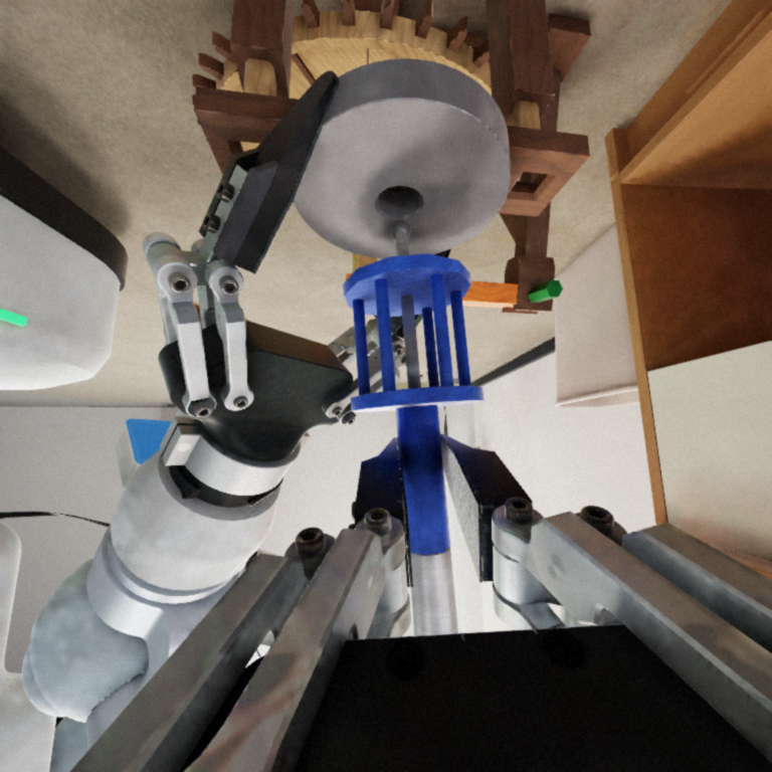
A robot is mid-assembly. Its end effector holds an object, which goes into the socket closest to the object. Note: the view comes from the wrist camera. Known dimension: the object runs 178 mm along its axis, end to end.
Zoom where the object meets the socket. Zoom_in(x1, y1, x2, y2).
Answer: zoom_in(330, 170, 470, 310)
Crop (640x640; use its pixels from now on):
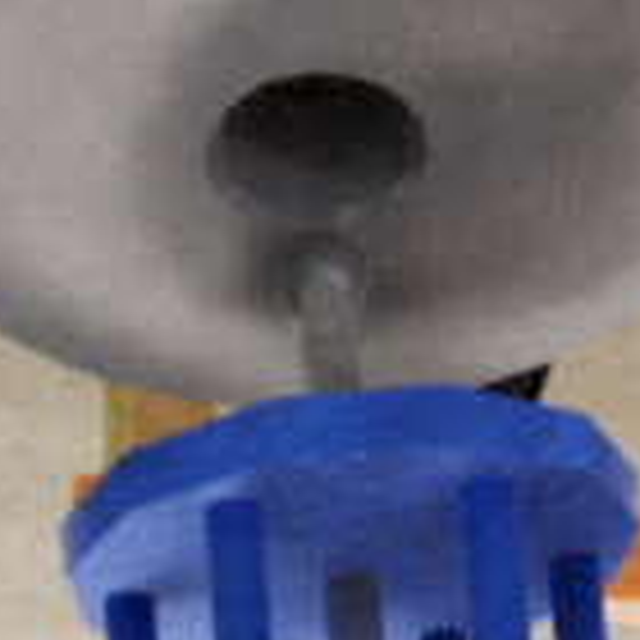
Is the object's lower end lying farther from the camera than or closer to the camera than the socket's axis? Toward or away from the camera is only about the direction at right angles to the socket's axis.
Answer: Farther
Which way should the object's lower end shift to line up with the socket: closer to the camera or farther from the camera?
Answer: Closer
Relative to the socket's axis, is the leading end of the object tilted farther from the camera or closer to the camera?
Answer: Closer
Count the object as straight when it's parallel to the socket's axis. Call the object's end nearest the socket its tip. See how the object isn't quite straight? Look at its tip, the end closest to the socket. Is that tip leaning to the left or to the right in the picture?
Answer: Left
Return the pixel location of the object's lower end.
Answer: (320, 236)
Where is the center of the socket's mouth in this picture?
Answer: (317, 156)
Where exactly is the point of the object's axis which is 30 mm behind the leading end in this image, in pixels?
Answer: (348, 559)
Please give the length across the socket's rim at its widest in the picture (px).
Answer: 208 px
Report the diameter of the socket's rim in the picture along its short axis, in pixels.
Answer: 146 px
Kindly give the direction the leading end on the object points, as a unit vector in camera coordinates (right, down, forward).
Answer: [-0.08, -0.99, 0.11]
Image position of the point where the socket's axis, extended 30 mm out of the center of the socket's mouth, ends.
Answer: (320, 492)
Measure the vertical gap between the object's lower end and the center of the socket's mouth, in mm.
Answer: 0.7 mm
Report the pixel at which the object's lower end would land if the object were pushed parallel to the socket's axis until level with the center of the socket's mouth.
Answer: (320, 229)
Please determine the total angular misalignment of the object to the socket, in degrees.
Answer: 5°
